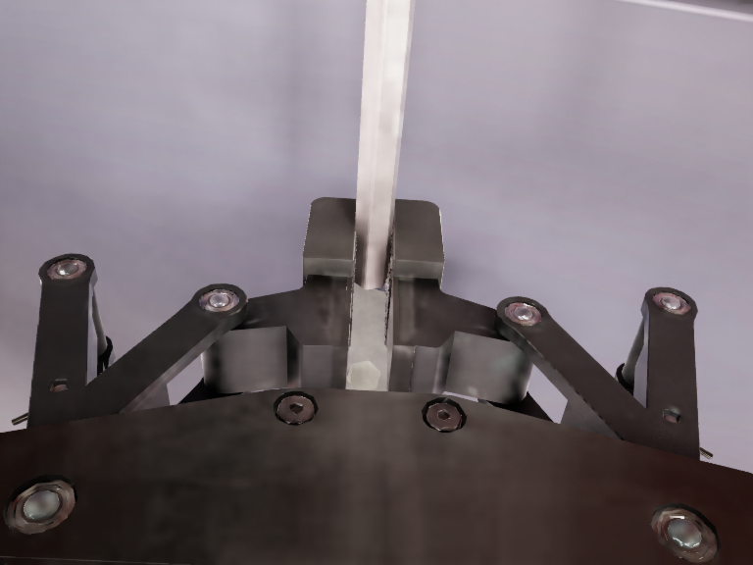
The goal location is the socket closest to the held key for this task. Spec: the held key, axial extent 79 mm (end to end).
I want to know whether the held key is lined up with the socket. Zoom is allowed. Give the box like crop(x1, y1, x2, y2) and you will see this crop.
crop(230, 130, 550, 450)
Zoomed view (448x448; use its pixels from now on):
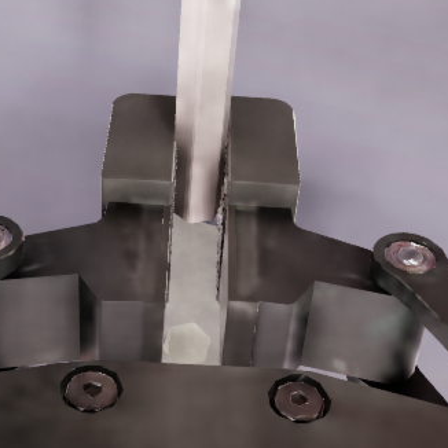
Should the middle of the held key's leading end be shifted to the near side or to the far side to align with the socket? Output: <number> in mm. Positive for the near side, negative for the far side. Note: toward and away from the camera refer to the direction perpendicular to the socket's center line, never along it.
3.9
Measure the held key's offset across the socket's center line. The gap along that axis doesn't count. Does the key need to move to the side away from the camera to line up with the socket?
No
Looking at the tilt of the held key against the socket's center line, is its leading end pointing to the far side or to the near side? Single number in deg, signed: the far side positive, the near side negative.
-16
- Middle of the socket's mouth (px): [186, 344]
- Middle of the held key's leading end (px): [195, 208]
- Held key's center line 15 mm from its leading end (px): [202, 111]
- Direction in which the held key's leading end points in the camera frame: [-0.06, 0.71, 0.70]
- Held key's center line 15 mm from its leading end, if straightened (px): [200, 139]
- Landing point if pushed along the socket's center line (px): [186, 319]
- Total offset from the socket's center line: 3.9 mm
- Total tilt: 16°
